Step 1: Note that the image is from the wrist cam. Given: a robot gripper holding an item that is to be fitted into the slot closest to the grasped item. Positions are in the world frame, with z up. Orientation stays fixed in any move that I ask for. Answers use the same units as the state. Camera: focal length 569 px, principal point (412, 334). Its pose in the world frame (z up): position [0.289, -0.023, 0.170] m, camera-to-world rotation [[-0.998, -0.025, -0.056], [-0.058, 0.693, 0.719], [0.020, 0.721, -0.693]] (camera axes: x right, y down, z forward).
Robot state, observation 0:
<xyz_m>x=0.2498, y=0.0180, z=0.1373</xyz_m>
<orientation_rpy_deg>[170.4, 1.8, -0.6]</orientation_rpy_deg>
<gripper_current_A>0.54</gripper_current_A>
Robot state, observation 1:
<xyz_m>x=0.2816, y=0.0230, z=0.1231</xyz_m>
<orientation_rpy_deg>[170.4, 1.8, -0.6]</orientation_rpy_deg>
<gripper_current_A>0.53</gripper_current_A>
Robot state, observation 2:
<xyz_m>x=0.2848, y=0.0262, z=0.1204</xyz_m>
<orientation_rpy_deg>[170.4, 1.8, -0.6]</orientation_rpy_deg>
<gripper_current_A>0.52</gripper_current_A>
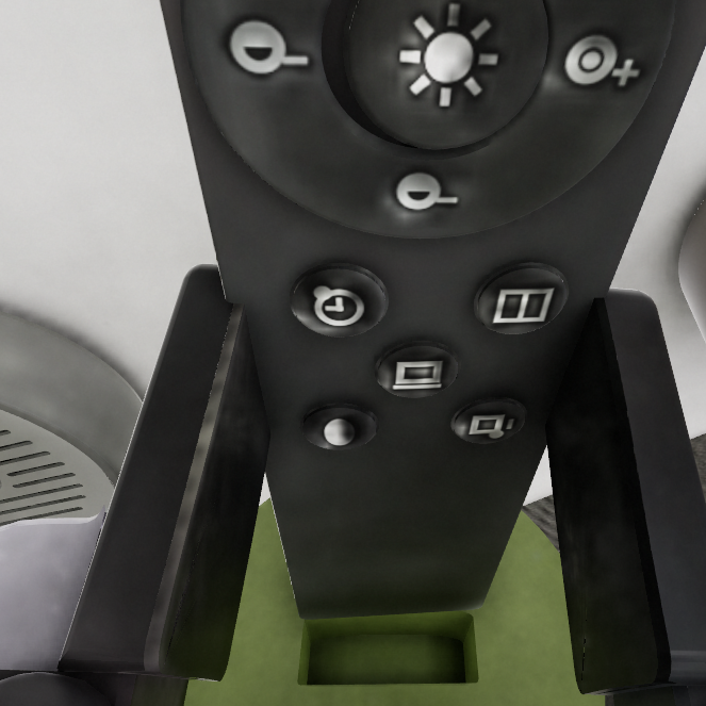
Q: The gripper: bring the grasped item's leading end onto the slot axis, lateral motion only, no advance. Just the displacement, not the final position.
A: x=-0.0001, y=0.0000, z=0.0091
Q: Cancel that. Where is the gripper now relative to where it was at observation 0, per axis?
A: x=0.0350, y=0.0082, z=-0.0169
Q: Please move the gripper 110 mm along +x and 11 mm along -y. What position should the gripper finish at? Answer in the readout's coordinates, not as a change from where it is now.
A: x=0.3948, y=0.0152, z=0.1204
